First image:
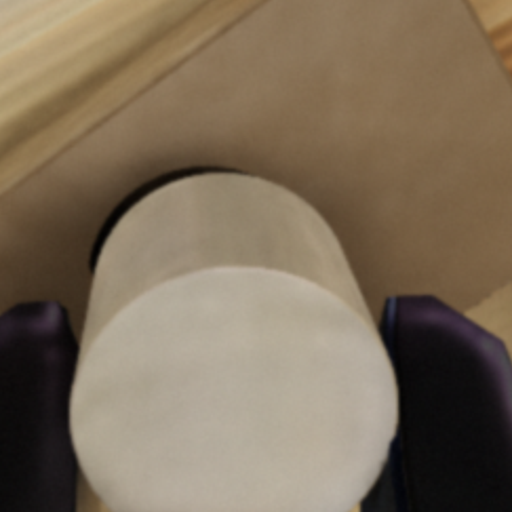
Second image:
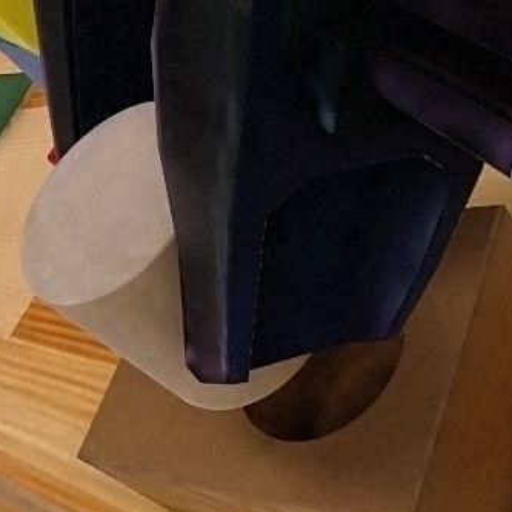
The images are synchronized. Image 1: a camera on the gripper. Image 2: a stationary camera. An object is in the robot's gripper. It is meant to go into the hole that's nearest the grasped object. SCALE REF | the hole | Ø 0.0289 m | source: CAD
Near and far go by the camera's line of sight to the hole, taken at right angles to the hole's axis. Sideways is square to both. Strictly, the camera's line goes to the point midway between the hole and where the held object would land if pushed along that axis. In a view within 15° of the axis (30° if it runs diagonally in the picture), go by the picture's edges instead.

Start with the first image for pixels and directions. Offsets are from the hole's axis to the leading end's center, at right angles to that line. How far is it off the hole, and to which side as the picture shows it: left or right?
1.2 mm to the right
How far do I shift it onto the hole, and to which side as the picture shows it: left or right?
1.2 mm to the left
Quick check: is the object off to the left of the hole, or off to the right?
It's off to the right.
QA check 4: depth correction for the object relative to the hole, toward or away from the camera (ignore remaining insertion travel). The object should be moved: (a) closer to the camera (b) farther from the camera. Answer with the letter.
b
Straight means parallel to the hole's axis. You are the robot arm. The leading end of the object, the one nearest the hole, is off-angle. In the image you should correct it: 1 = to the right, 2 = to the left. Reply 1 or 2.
2
